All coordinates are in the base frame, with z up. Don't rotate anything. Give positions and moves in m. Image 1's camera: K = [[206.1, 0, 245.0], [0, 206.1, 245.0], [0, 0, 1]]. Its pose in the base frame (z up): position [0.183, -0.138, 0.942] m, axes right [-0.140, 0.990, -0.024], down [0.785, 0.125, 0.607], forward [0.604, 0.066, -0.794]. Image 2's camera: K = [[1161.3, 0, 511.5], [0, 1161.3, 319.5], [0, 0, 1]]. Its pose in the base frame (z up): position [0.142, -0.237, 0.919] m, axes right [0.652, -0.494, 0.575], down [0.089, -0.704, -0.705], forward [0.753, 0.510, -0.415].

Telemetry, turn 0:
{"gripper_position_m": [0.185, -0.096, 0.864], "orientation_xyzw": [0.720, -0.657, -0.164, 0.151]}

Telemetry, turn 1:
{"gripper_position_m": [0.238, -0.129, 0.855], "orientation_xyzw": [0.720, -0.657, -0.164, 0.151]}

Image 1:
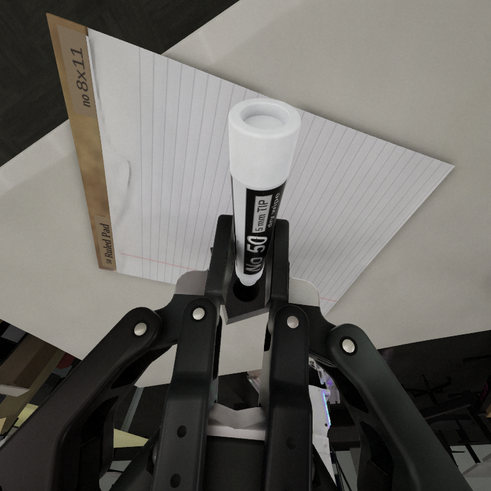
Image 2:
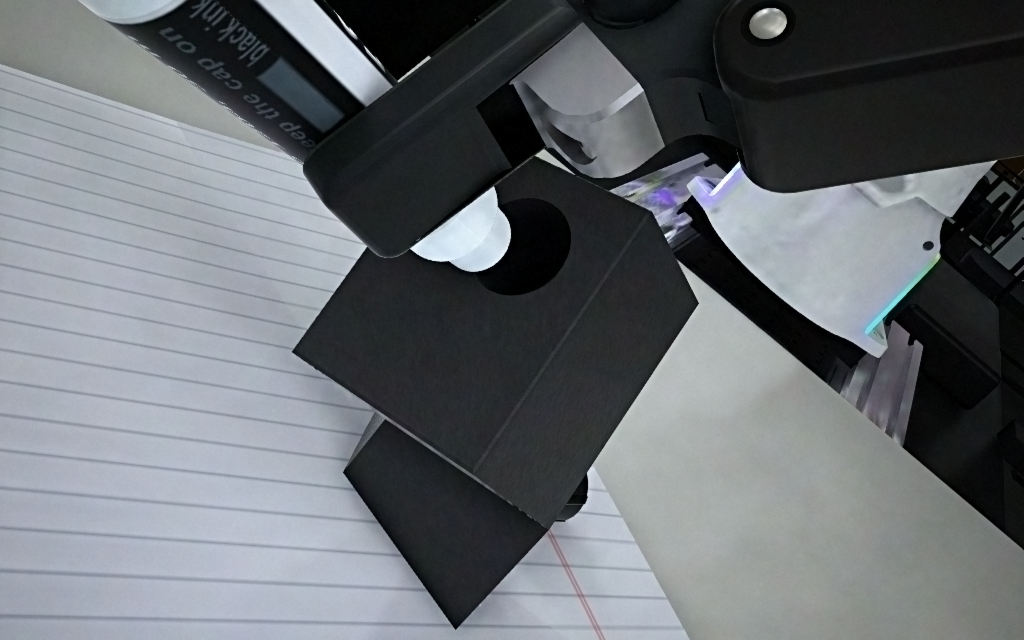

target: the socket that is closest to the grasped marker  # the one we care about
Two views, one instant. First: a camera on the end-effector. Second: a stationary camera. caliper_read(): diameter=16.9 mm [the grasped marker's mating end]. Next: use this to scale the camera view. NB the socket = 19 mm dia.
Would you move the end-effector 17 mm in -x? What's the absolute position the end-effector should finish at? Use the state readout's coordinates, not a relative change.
[0.221, -0.129, 0.855]
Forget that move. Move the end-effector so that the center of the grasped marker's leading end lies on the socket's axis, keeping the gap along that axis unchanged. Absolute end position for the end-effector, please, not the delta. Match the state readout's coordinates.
[0.240, -0.129, 0.859]
